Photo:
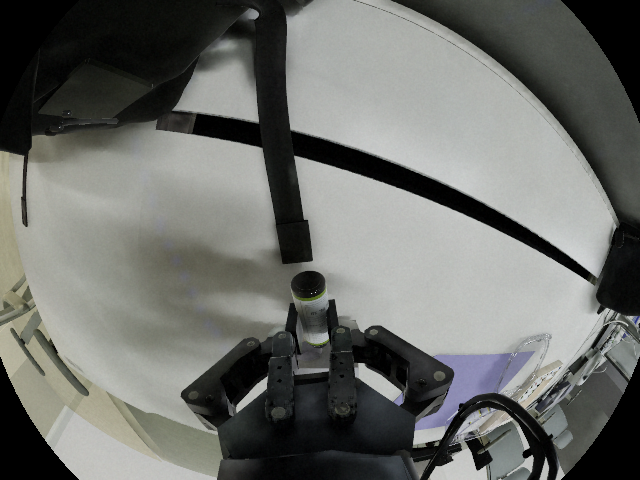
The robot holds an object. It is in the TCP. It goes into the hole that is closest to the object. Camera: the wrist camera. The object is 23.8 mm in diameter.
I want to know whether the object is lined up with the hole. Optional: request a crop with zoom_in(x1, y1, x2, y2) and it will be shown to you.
zoom_in(220, 240, 380, 400)
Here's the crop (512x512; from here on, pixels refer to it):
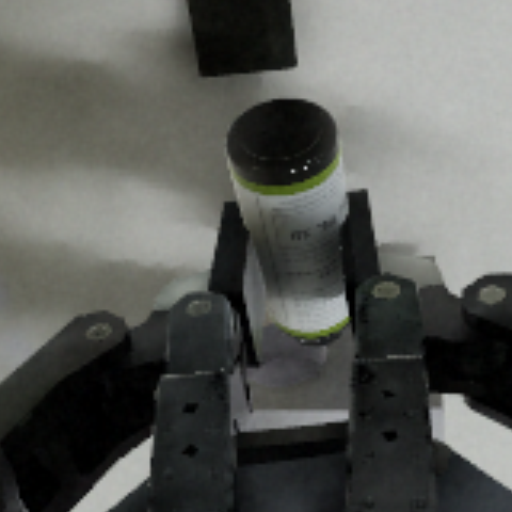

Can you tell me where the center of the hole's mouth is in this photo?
(282, 353)

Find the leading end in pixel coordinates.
(317, 322)

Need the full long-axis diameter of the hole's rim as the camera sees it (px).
90

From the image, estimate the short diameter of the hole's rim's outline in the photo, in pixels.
64

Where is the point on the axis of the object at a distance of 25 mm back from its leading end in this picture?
(306, 266)

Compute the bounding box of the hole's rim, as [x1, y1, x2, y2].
[237, 321, 326, 386]

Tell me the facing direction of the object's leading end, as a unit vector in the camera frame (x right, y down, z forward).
[0.11, 0.85, 0.52]

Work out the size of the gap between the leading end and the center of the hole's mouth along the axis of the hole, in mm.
10

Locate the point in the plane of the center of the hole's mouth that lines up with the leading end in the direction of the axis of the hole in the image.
(321, 345)

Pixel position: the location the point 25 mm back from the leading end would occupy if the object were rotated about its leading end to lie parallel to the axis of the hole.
(306, 253)

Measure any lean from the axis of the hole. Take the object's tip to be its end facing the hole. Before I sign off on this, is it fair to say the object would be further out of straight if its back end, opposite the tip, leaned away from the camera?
No

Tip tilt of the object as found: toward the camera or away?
As found, the tip is tilted 10° away from the camera.

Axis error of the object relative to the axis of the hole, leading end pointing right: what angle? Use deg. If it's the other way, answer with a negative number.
+2

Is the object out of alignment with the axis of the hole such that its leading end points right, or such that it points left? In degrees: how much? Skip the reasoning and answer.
2° right
